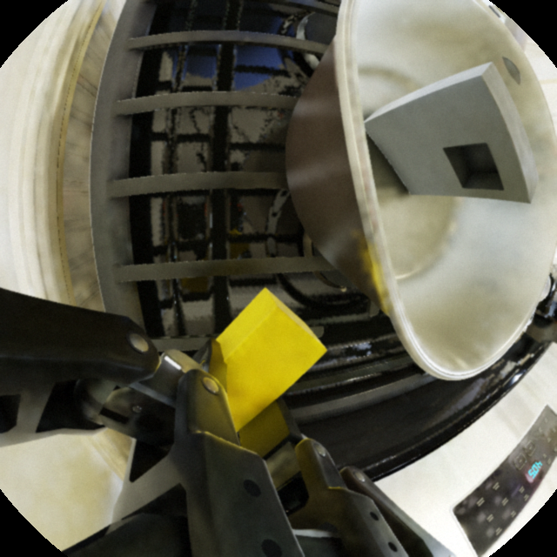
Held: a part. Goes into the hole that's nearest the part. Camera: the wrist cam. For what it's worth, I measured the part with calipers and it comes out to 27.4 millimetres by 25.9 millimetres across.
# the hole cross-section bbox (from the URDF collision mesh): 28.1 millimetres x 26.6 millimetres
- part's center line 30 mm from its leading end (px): [242, 368]
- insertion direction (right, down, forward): [0.68, -0.73, -0.06]

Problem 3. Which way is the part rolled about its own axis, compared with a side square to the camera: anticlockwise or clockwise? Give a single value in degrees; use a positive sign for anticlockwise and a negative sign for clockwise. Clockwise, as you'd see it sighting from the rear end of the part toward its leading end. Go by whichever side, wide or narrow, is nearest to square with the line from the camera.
-25

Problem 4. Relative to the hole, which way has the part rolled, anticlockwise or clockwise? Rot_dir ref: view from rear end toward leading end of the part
anticlockwise

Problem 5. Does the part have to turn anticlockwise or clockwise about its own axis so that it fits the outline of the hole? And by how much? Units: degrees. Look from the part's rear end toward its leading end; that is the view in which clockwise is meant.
clockwise, 4°
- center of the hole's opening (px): [473, 167]
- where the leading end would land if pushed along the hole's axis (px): [446, 142]
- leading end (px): [294, 316]

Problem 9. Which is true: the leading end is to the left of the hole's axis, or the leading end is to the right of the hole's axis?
left

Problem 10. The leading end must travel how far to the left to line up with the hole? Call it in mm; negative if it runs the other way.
-18.6
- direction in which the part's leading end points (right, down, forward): [0.69, -0.73, -0.01]
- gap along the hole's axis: 112.3 mm

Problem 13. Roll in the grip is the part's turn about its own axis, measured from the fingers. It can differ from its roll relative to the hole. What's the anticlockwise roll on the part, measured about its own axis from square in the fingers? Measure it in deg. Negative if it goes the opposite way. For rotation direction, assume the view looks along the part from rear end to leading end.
-4
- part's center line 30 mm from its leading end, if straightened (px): [243, 367]

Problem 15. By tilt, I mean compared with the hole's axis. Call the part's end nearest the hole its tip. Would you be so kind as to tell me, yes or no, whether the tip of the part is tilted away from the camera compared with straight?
Yes
